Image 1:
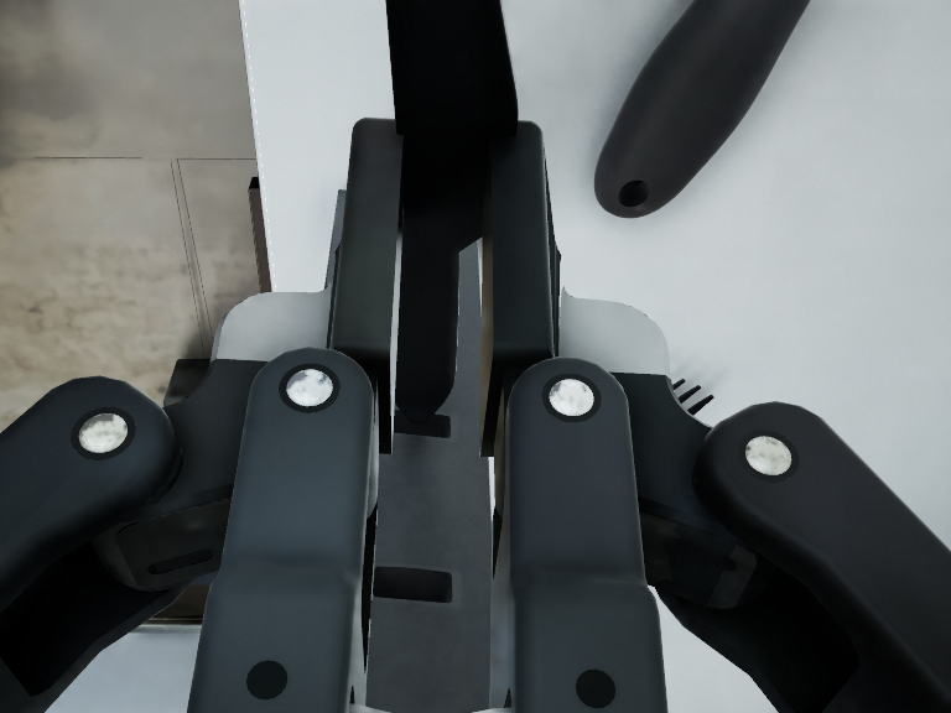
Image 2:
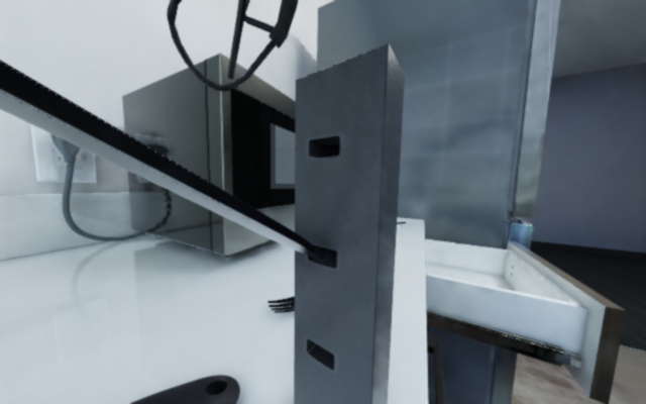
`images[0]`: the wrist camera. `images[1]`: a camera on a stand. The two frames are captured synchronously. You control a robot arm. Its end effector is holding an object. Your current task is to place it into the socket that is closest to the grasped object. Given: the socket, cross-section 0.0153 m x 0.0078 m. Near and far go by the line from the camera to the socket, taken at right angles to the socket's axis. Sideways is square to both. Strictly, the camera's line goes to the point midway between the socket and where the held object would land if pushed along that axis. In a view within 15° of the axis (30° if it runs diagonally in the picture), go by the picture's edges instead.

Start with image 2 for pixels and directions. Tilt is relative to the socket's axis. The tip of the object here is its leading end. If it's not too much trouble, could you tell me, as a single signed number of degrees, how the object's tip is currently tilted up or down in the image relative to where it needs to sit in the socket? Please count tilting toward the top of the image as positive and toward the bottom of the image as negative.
-22°
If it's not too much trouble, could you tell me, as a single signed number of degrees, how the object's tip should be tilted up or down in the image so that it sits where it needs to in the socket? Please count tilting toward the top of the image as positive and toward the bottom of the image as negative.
+22°
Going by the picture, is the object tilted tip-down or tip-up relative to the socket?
tip-down
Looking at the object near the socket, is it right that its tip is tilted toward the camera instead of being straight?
No
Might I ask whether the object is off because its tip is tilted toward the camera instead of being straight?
No
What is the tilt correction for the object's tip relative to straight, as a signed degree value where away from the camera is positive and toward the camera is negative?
-23°
